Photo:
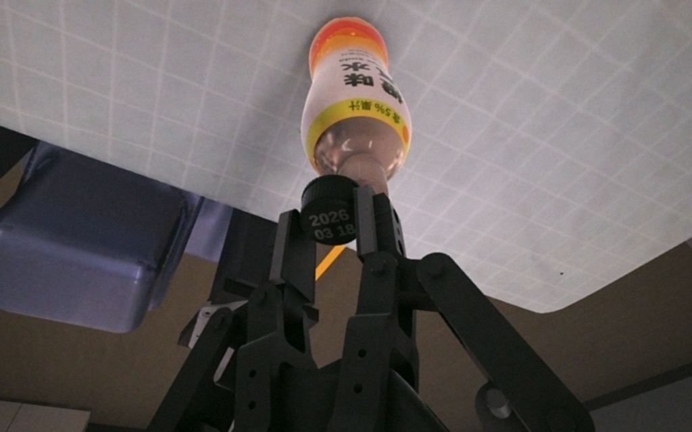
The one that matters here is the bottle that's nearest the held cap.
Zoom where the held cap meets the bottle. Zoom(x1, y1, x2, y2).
zoom(250, 90, 440, 280)
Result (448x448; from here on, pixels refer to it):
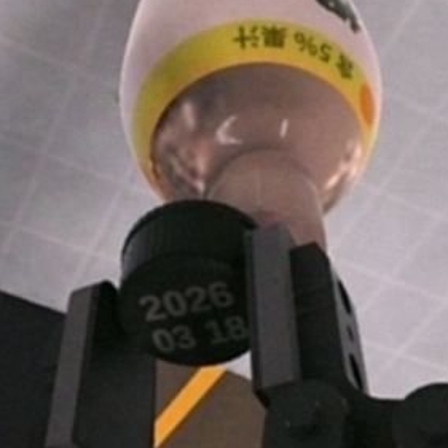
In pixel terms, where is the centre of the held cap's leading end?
(198, 261)
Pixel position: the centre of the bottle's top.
(267, 256)
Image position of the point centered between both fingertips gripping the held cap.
(196, 309)
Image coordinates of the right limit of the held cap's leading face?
(275, 260)
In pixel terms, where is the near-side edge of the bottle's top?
(266, 209)
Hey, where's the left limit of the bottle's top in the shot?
(207, 260)
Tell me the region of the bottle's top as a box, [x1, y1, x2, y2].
[207, 209, 326, 299]
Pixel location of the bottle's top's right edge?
(328, 252)
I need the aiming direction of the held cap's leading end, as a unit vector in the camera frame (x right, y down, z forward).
[0.04, -0.65, 0.75]
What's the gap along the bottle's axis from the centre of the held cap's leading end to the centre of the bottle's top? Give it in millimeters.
5.7 mm
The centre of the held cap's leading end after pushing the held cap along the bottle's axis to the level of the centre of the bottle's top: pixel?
(198, 242)
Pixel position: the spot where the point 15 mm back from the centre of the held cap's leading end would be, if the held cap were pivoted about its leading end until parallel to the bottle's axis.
(199, 314)
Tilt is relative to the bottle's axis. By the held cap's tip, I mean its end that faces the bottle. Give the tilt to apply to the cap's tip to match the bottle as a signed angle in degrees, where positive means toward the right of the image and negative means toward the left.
-4°
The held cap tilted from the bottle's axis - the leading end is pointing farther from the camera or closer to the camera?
Farther
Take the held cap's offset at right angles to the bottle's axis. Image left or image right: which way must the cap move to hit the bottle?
Image right
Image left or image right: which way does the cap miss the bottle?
Image left
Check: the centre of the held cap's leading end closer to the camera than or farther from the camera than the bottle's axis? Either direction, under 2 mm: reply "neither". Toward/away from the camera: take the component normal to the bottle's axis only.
Closer
